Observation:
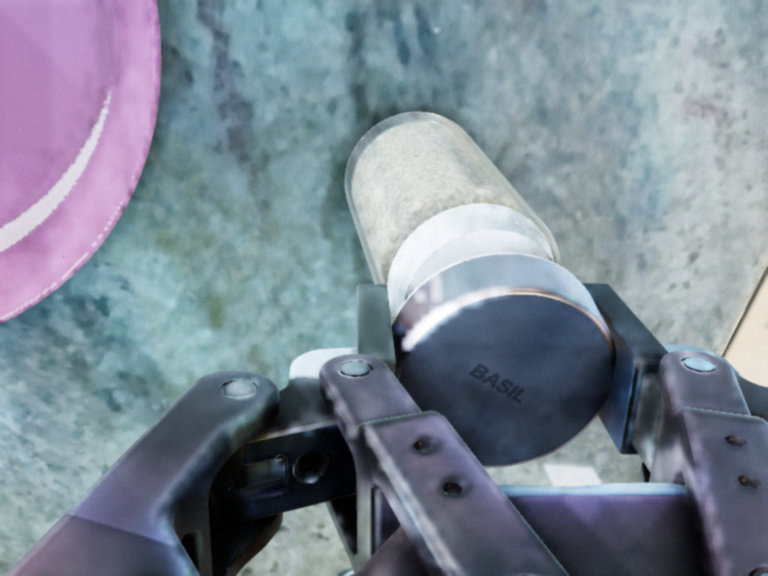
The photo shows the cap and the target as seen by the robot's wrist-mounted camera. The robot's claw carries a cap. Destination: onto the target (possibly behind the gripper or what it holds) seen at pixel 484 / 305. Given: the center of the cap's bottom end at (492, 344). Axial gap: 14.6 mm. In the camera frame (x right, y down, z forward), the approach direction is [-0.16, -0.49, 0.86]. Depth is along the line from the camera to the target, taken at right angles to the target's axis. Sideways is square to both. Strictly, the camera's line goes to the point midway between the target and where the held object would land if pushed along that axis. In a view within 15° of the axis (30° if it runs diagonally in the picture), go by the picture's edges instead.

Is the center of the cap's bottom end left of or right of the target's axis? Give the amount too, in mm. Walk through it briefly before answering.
Leading end at (492, 344), target at (484, 305)
Gap along the axis ≈ 14.6 mm
Pushed straight on, it lands at (474, 308)
Its miss has a component of 10.3 px left
Scale that way ≈ 4.44 px/mm
Offset = 10.3 / 4.44 = 2.3 mm
=> Left, 2.3 mm
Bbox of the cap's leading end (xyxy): [386, 250, 597, 425]
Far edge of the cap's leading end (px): (530, 415)
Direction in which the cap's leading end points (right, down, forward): [-0.09, -0.51, 0.85]
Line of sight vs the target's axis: 35°
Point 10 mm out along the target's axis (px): (496, 329)
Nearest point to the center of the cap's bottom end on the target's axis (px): (503, 340)
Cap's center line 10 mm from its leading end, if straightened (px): (507, 372)
